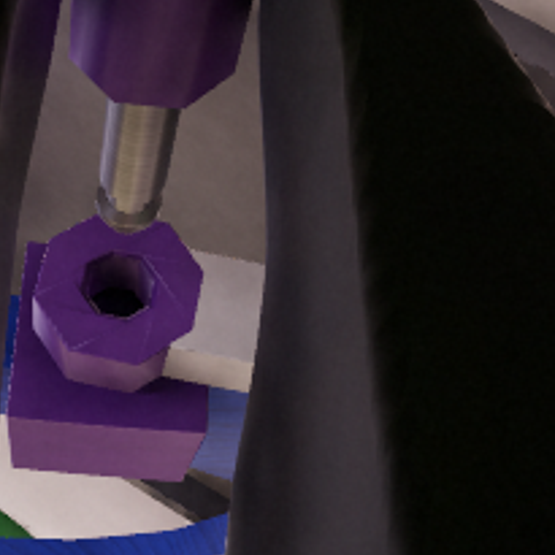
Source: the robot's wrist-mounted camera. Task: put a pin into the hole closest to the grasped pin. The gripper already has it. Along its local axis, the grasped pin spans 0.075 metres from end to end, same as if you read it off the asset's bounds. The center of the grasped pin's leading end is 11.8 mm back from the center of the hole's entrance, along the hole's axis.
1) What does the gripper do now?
Move the pin 3.7 mm closer to the camera. Then slide it straight in.
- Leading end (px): x=125, y=220
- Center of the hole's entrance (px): x=120, y=285
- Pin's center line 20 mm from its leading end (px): x=138, y=137
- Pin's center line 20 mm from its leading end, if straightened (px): x=136, y=134
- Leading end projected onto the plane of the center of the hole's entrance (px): x=120, y=261
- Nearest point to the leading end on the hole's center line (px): x=125, y=245
